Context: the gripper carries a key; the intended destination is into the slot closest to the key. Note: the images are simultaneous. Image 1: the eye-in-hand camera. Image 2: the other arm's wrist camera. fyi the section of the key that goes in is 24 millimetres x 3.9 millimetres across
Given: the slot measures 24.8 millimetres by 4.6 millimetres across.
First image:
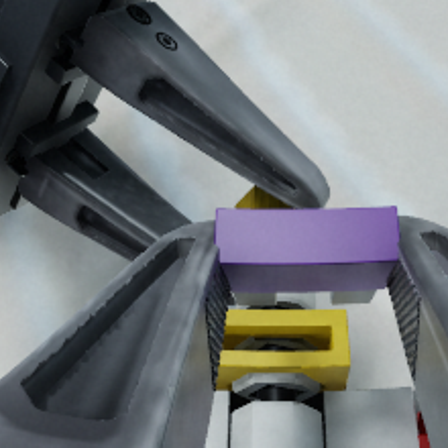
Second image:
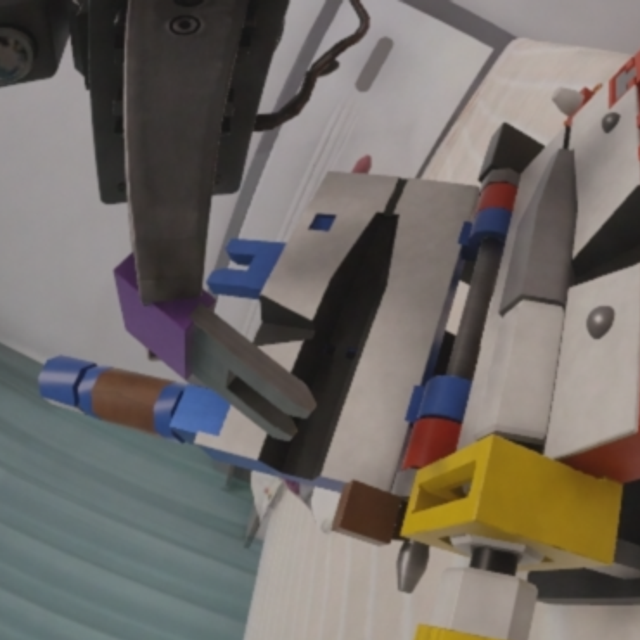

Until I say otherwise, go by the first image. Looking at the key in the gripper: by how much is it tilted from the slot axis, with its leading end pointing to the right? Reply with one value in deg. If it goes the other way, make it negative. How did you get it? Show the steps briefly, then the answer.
Leading end at (303, 299)
30 mm back along its center line: (305, 259)
If it were straight, that would be at (307, 211)
The difference has a component of 1.6 px to the left
At about 6.77 px/mm, that's 1.6 / 6.77 = 0.2 mm
Its back end leans asin(0.2 / 30) = 0° that way
Answer: 0

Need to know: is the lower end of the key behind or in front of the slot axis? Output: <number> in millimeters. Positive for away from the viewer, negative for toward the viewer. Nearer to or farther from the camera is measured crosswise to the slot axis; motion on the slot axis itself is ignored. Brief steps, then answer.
The first image: leading end at (303, 299), slot at (275, 338)
The second image: leading end at (301, 424), slot at (440, 489)
Let g be the gap along the axis, d the offset away from the first image's camera, and s the offset to the right in the first image
s ≈ 5.5 mm
In the first image it looks 7.7 mm out along the axis: 0.41 g + 0.91 d - 0.04 s = 7.7
In the second image it looks 27.9 mm out along the axis: 0.93 g - 0.1 d + 0.35 s = 27.9
Solving: g = 27.5 mm, d = -3.7 mm
Answer: -3.7

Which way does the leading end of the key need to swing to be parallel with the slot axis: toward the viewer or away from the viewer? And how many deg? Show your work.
Leading end at (303, 299)
30 mm back along its center line: (305, 259)
If it were straight, that would be at (307, 211)
The difference has a component of 44.7 px toward the viewer
At about 5.38 px/mm, that's 44.7 / 5.38 = 8.3 mm
Its back end leans asin(8.3 / 30) = 16° that way, so its leading end points away from the viewer
Answer: 16° toward

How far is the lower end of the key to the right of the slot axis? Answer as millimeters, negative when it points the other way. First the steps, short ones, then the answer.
Leading end at (303, 299), slot at (275, 338)
Gap along the axis ≈ 27.5 mm
Pushed straight in, it lands at (301, 353)
Its miss has a component of 25.6 px to the right
Scale that way ≈ 4.65 px/mm
Offset = 25.6 / 4.65 = 5.5 mm
Answer: 5.5

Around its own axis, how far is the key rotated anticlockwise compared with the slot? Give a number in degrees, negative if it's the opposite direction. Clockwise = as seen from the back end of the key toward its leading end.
0
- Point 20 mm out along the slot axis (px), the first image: (274, 299)
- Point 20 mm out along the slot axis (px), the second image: (340, 451)
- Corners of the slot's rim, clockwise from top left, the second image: (419, 484), (476, 460), (468, 496), (411, 513)
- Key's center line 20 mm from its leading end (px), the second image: (217, 358)
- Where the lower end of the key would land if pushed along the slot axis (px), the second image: (433, 476)
